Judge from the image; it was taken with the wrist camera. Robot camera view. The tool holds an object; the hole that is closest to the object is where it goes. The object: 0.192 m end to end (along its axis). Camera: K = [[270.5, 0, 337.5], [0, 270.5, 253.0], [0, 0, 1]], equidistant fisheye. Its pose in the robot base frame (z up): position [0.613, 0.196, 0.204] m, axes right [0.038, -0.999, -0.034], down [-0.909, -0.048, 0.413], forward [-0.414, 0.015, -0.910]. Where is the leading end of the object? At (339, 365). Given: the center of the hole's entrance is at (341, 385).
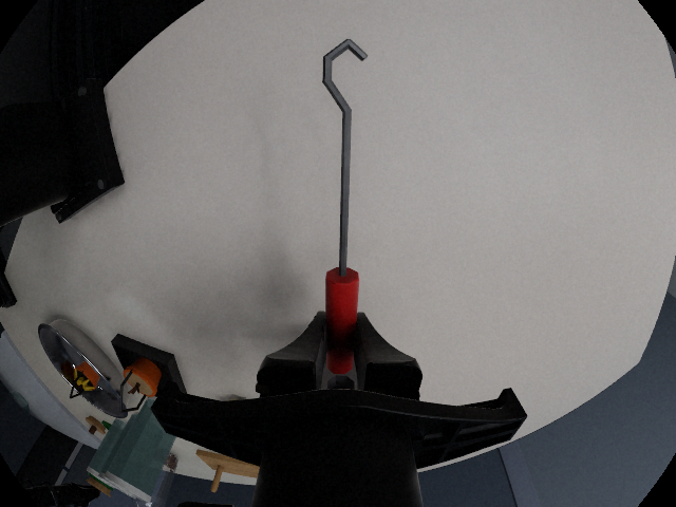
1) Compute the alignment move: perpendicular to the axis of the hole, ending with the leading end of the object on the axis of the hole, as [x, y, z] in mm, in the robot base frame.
[0.0, -2.0, 2.6]
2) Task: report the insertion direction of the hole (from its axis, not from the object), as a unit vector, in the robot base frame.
[-1.00, 0.00, 0.00]
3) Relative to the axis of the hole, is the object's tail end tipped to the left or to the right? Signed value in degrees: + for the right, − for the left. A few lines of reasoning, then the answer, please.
Leading end at (339, 365)
50 mm back along its center line: (341, 309)
If it were straight, that would be at (343, 308)
The difference has a component of 1.5 px to the left
At about 1.7 px/mm, that's 1.5 / 1.7 = 0.9 mm
Its tail end leans asin(0.9 / 50) = 1° that way, so its leading end points to the right
Answer: -1
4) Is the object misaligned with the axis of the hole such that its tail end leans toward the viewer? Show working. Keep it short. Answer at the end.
Leading end at (339, 365)
50 mm back along its center line: (341, 309)
If it were straight, that would be at (343, 308)
The difference has a component of 1.4 px toward the viewer
At about 1.0 px/mm, that's 1.4 / 1.0 = 1.4 mm
Its tail end leans asin(1.4 / 50) = 2° that way, so its leading end points away from the viewer
Answer: Yes
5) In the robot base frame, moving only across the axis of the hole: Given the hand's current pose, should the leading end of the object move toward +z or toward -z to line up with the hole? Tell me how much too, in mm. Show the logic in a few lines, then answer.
Move to the right ≈ 2.0 mm, along [0.00, -1.00, 0.02]
Move away from the viewer ≈ -2.5 mm, along [0.00, -0.02, -1.00]
z: 2.0 × 0.02 + -2.5 × -1.0 = 2.5 mm
Answer: +z, 2.5 mm
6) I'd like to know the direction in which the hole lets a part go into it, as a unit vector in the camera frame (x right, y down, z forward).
[-0.04, 0.91, 0.41]
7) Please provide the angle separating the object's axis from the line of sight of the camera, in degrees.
40°
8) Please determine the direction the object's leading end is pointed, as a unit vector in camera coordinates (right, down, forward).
[-0.02, 0.90, 0.44]
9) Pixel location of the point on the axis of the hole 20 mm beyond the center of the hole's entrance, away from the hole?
(342, 368)
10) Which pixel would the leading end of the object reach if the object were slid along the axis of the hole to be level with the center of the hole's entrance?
(338, 382)
